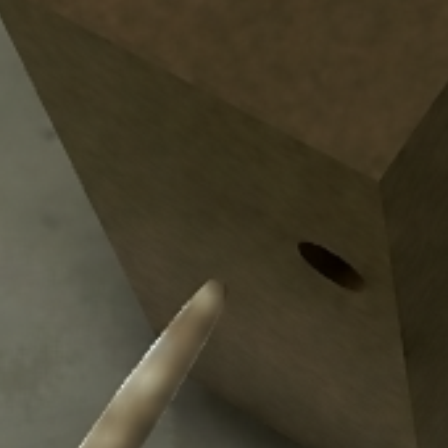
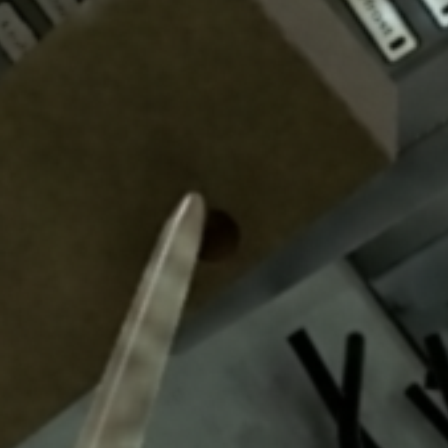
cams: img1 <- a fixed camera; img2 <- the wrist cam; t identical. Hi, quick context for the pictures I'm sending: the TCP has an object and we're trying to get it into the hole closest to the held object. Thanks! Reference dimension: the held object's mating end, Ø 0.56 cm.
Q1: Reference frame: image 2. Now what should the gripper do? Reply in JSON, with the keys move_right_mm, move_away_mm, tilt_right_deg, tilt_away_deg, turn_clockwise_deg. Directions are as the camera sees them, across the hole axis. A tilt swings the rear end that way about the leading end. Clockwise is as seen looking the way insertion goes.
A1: {"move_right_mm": 4.4, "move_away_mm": 7.5, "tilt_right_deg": -2, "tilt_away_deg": 0, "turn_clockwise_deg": 0}
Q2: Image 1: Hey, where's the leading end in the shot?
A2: (222, 282)
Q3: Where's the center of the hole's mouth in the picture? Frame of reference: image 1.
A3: (331, 267)
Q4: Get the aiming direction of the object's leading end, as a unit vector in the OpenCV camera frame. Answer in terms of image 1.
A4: [0.55, -0.82, 0.18]
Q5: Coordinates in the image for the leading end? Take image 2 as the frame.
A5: (194, 199)
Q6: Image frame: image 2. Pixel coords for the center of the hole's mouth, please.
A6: (211, 235)
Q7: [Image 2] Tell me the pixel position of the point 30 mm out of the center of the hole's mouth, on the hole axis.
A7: (183, 312)
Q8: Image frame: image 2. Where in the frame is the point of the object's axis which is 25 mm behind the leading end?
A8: (172, 263)
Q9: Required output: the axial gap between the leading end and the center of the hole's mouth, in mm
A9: 8.6
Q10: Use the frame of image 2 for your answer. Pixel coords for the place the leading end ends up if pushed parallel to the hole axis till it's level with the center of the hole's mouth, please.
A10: (202, 181)
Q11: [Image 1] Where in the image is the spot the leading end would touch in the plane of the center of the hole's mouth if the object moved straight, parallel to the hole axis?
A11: (268, 216)
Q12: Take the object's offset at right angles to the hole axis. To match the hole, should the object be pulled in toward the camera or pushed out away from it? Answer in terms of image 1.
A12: Pushed out
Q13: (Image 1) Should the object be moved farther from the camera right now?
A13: Yes
